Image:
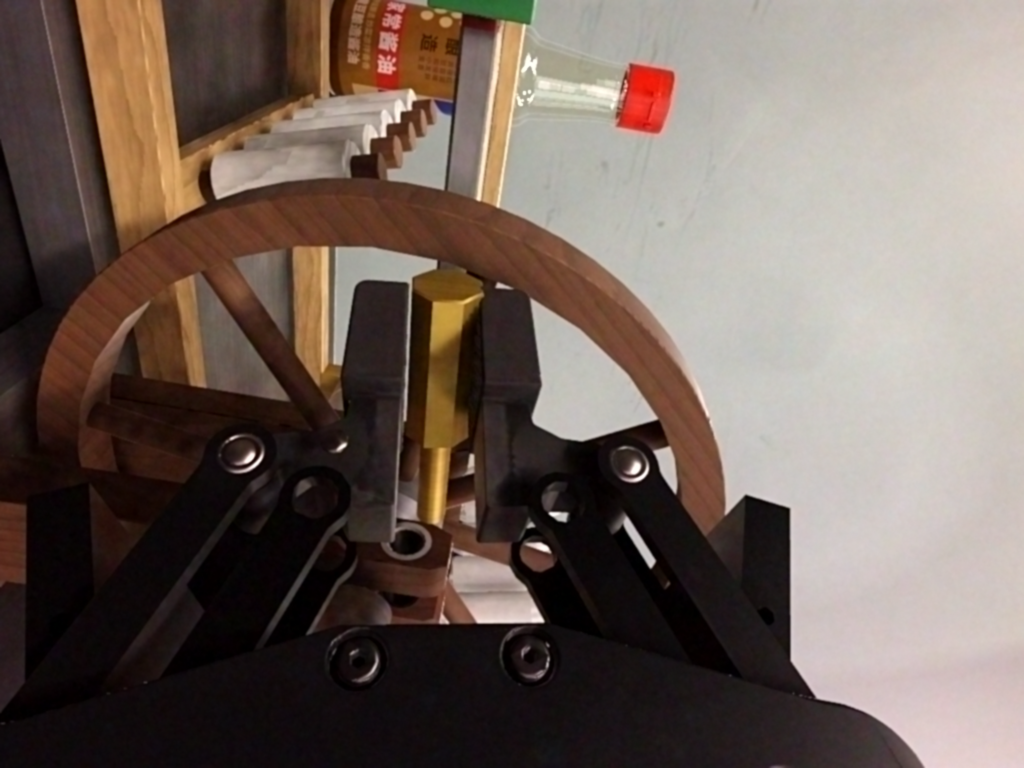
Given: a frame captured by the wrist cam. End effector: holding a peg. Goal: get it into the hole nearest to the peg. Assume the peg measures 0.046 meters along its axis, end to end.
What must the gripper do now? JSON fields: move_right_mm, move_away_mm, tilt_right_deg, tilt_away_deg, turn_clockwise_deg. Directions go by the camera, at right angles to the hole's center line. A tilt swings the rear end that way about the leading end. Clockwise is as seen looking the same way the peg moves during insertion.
{"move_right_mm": -3.9, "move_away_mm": -1.8, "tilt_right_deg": 0, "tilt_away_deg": 1, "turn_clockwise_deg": 0}
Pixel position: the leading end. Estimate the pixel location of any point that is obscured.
[430, 517]
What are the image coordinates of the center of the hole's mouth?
[406, 541]
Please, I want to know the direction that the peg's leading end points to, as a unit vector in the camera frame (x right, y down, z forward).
[-0.12, 0.82, 0.56]
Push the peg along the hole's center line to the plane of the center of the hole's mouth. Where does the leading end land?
[428, 534]
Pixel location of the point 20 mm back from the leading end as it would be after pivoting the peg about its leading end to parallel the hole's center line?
[437, 427]
